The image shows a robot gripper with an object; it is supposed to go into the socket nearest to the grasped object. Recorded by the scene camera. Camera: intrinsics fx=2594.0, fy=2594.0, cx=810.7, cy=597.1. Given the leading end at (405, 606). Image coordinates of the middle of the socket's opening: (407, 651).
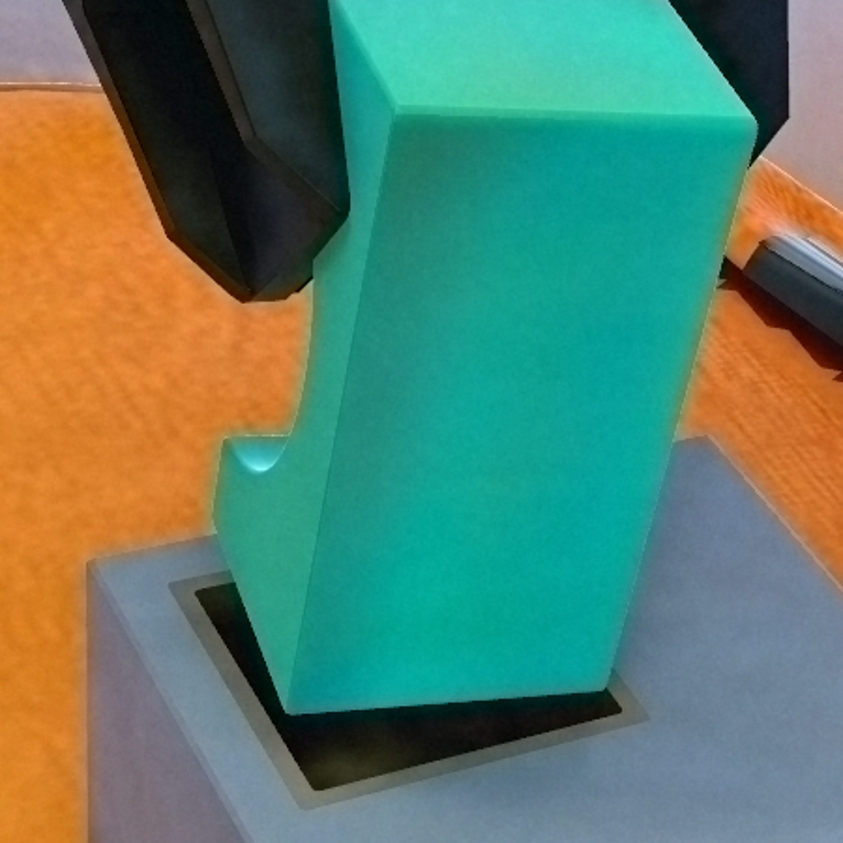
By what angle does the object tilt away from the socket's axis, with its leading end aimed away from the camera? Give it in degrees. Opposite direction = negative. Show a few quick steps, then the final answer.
If it were straight, the object would be seen about 51° from end-on
It's seen about 52° from end-on
Its back end leans 52 - 51 = 1° farther from the camera, so its leading end points closer to the camera
Answer: -1
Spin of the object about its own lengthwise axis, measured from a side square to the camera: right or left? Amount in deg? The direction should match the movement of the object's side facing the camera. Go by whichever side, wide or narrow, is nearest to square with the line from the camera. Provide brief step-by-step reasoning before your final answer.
Across its leading end, its midline runs from (245, 615) to (555, 597)
Square to the camera, that would run from (243, 573) to (563, 638)
So it's rolled about 24° right
Answer: Right, 24°
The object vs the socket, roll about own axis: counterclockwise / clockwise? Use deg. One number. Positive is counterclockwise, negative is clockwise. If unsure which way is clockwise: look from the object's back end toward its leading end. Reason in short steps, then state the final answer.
Across its leading end, its midline runs from (245, 615) to (555, 597)
Matched to the socket, that would run from (252, 629) to (547, 584)
So it's rolled about 8° clockwise
Answer: -8
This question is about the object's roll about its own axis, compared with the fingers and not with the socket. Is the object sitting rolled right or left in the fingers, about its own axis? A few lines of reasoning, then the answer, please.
Across its leading end, its midline runs from (245, 615) to (555, 597)
Square in the fingers, that would run from (250, 625) to (549, 587)
So it's rolled about 6° left
Answer: Left
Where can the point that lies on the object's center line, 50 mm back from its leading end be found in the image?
(503, 136)
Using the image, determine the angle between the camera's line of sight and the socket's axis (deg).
50°
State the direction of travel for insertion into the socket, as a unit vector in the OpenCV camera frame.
[-0.17, 0.77, 0.61]
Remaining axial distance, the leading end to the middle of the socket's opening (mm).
3.9 mm
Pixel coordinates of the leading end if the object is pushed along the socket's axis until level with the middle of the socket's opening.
(402, 637)
